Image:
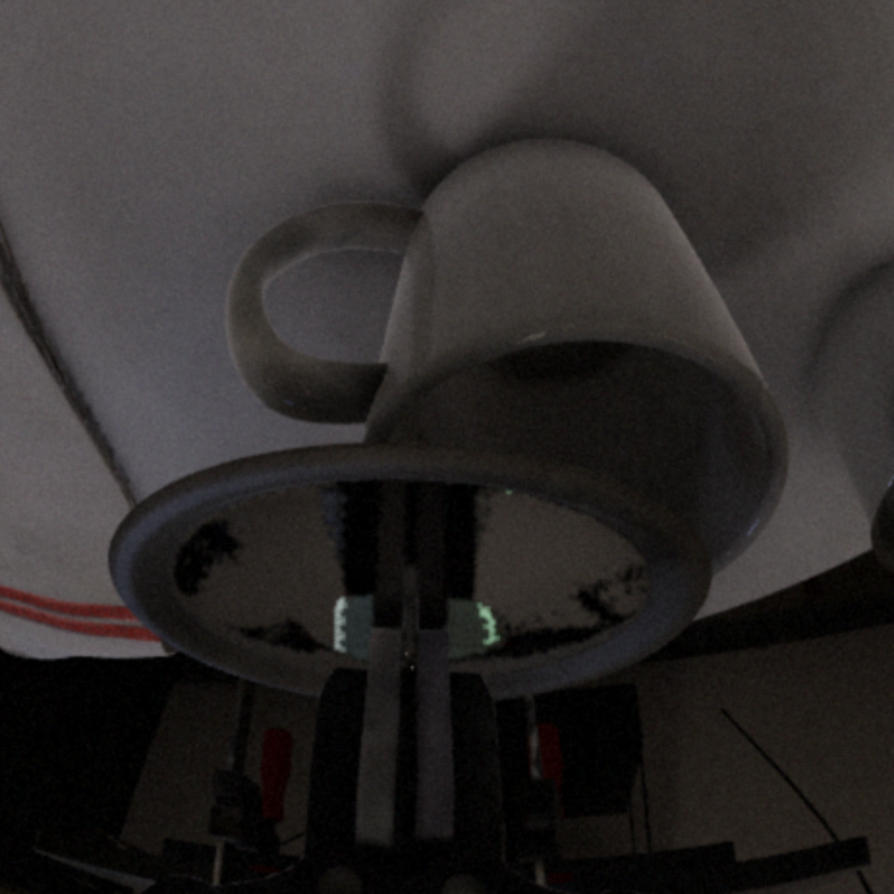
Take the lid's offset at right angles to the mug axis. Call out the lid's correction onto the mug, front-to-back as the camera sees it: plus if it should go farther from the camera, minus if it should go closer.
-2 mm
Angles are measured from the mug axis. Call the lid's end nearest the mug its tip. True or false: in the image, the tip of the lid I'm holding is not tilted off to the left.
False
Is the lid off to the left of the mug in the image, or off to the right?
It's off to the left.
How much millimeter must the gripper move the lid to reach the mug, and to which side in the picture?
30 mm to the right
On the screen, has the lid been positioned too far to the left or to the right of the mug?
It has been positioned too far to the left.
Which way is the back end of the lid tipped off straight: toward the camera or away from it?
The back end is tipped away from the camera.
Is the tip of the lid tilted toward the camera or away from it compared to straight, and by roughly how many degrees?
Toward the camera, 9°
